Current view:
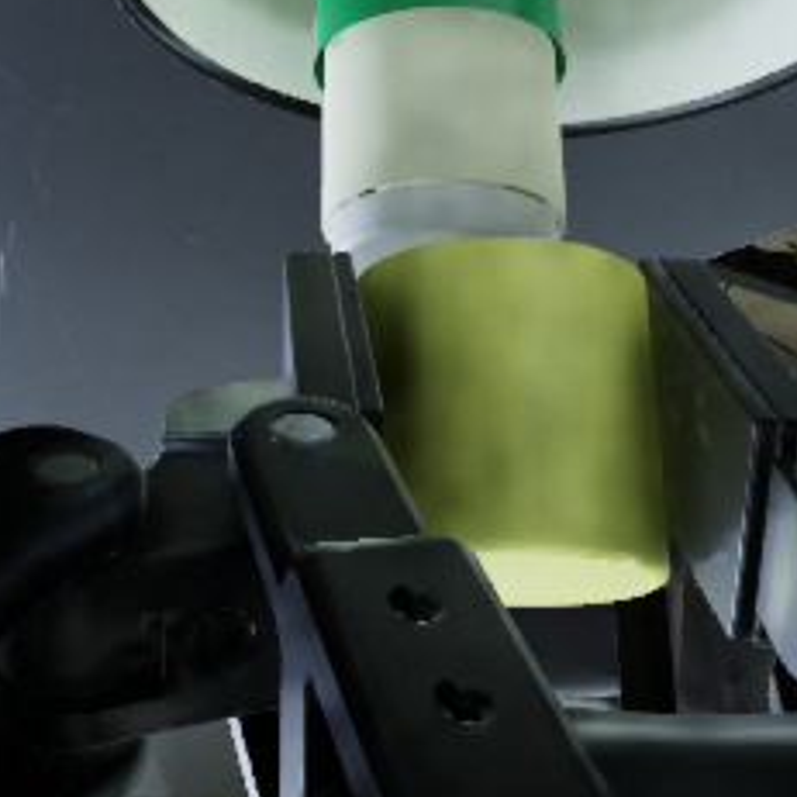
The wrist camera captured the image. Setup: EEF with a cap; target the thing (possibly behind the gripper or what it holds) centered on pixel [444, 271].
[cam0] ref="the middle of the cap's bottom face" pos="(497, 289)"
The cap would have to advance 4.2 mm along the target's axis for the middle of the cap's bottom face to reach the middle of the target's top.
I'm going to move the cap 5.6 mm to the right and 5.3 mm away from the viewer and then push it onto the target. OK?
No. That move goes the wrong way. Move the cap 5.6 mm to the left and 5.3 mm away from the viewer. Then guide it straight on.
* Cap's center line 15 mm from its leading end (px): (504, 430)
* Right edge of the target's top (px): (560, 270)
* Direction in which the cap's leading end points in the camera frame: [0.05, -0.88, 0.47]
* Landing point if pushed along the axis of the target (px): (495, 252)
